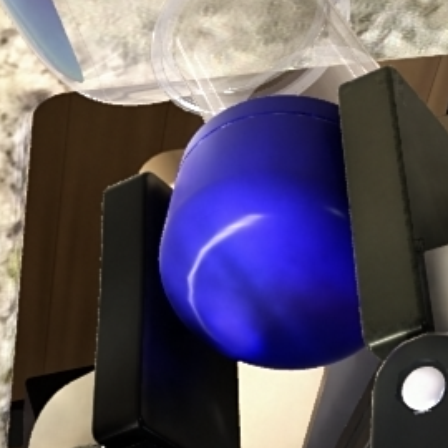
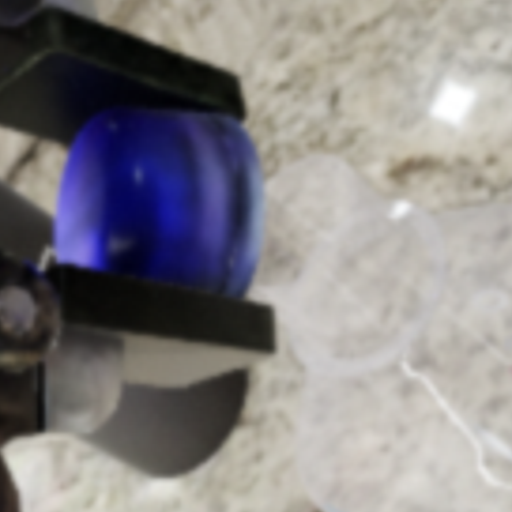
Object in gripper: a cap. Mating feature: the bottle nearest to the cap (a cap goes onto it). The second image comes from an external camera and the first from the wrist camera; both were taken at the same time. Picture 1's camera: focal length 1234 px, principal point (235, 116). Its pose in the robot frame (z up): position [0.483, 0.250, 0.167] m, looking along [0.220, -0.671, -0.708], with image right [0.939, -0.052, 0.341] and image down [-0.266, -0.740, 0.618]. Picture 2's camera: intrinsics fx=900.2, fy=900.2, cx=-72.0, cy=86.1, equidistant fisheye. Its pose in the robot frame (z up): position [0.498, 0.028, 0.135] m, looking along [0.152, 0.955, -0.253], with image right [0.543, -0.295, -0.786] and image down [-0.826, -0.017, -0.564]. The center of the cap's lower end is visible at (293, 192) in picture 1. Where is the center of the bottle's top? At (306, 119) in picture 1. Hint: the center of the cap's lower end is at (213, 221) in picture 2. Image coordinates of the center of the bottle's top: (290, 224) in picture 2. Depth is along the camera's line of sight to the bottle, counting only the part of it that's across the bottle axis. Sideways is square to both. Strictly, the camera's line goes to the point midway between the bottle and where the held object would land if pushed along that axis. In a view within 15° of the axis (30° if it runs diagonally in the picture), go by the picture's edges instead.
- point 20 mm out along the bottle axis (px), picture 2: (205, 154)
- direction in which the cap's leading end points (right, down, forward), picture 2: [0.98, 0.11, 0.14]
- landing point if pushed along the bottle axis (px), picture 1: (259, 131)
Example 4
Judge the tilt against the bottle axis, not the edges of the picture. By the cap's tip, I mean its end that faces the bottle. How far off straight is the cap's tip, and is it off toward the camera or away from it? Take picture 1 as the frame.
19.4°, away from the camera
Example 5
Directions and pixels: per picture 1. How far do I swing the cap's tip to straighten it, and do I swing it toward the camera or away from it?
19.4°, toward the camera
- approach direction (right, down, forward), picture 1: [-0.34, -0.62, 0.71]
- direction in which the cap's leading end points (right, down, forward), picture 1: [0.14, -0.55, 0.82]
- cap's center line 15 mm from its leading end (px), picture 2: (117, 214)
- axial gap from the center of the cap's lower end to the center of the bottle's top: 1.28 cm
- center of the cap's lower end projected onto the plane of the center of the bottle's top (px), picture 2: (267, 263)
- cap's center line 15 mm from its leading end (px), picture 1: (280, 266)
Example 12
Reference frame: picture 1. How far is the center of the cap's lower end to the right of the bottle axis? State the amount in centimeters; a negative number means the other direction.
-0.64
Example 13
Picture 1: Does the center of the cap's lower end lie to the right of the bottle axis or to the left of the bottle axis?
left
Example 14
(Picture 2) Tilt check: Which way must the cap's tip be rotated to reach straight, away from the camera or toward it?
The tip must be rotated 2.0° away from the camera.
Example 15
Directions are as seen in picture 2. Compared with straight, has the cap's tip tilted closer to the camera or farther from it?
Closer to the camera.
